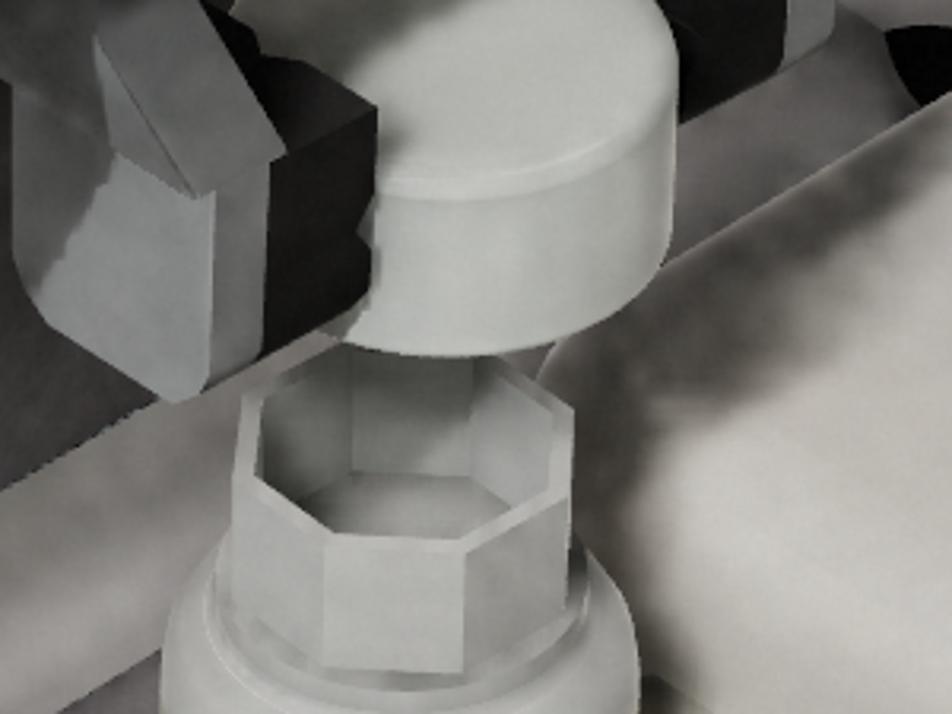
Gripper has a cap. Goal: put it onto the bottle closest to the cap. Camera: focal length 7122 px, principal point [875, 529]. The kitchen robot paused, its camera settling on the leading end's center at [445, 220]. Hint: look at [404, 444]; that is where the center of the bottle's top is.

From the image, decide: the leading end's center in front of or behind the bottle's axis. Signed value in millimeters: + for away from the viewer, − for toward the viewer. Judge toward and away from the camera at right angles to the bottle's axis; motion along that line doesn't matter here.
-5
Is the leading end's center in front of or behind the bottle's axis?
in front
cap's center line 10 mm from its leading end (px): [447, 96]
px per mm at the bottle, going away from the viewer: 9.2
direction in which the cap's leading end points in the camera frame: [-0.05, 0.77, 0.63]
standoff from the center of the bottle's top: 23 mm
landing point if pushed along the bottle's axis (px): [439, 493]
